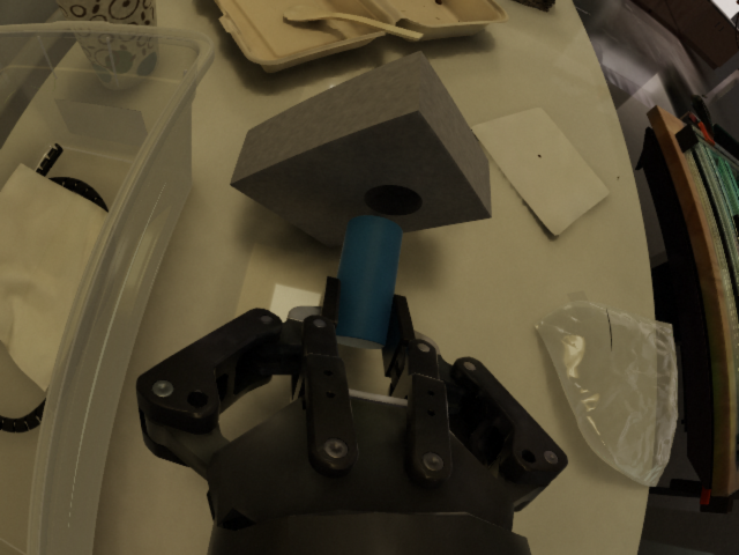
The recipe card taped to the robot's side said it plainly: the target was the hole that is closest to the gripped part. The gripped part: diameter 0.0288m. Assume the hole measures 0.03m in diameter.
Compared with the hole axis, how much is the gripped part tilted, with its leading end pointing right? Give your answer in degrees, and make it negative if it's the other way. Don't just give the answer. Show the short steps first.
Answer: Leading end at (375, 228)
50 mm back along its center line: (358, 324)
If it were straight, that would be at (364, 324)
The difference has a component of 5.7 px left
At about 2.14 px/mm, that's 5.7 / 2.14 = 2.7 mm
Its rear end leans asin(2.7 / 50) = 3° that way, so its leading end points right
So: 3

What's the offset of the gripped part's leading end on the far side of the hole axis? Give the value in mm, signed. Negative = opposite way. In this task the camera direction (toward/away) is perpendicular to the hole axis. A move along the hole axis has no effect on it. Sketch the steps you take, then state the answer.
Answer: Leading end at (375, 228), hole at (393, 201)
Gap along the axis ≈ 13.5 mm
Pushed straight in, it lands at (377, 205)
Its miss has a component of 6.3 px to the far side
Scale that way ≈ 0.98 px/mm
Offset = 6.3 / 0.98 = 6.4 mm
So: 6.4

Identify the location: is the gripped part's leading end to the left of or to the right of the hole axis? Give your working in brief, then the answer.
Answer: Leading end at (375, 228), hole at (393, 201)
Gap along the axis ≈ 13.5 mm
Pushed straight in, it lands at (377, 205)
Its miss has a component of 14.8 px left
Scale that way ≈ 1.93 px/mm
Offset = 14.8 / 1.93 = 7.7 mm
So: Left

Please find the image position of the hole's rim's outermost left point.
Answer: (363, 198)

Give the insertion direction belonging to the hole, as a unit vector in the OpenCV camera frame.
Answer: [0.11, -0.94, 0.33]
